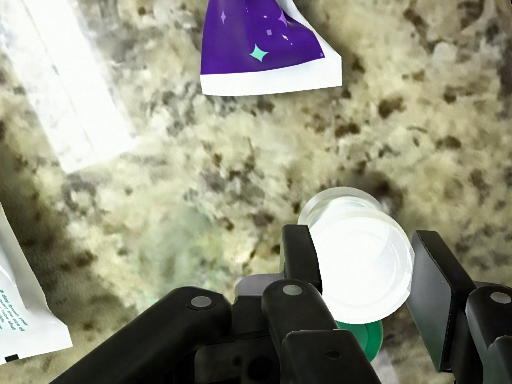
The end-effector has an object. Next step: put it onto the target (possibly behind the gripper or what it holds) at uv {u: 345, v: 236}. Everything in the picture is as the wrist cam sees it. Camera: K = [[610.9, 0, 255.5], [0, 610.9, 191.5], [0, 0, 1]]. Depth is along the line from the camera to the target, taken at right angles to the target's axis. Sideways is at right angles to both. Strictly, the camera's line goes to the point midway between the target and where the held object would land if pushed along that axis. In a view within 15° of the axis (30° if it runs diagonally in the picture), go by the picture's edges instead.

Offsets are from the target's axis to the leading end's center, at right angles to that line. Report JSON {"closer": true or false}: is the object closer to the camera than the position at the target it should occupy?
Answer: {"closer": true}
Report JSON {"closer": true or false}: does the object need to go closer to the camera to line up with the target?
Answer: {"closer": false}
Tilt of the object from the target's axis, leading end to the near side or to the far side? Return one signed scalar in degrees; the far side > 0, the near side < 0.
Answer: -4
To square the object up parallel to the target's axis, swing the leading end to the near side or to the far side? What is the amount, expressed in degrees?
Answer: Far side, 4°
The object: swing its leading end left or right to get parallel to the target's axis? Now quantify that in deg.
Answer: 0°
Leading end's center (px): (354, 261)
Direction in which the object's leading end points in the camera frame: [0.01, -0.28, 0.96]
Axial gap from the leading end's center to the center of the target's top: 38.2 mm
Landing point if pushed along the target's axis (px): (341, 224)
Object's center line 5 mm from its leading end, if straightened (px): (357, 267)
